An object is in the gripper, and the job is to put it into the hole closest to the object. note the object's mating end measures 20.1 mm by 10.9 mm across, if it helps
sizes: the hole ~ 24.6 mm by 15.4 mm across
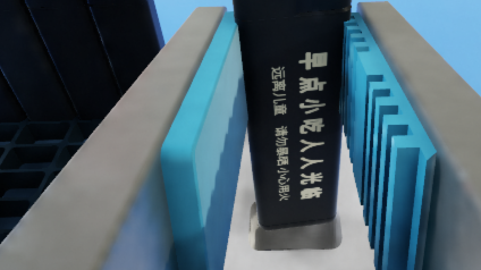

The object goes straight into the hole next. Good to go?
Not yet. Roll the object 7 degrees clockwise, as seen from its top. Then slide it straight in.
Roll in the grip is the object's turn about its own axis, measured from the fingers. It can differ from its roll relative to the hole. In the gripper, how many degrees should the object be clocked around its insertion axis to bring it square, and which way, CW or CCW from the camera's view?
7° CW
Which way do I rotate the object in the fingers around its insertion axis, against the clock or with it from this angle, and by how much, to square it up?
With the clock, 7°
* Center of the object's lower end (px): (295, 210)
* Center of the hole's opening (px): (294, 223)
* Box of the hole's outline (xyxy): [247, 197, 343, 251]
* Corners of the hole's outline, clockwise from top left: (250, 199), (337, 197), (343, 249), (247, 251)
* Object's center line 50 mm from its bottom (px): (291, 55)
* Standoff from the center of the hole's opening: 0.59 cm
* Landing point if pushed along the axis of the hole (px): (296, 222)
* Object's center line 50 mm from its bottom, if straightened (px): (289, 57)
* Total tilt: 1 degree
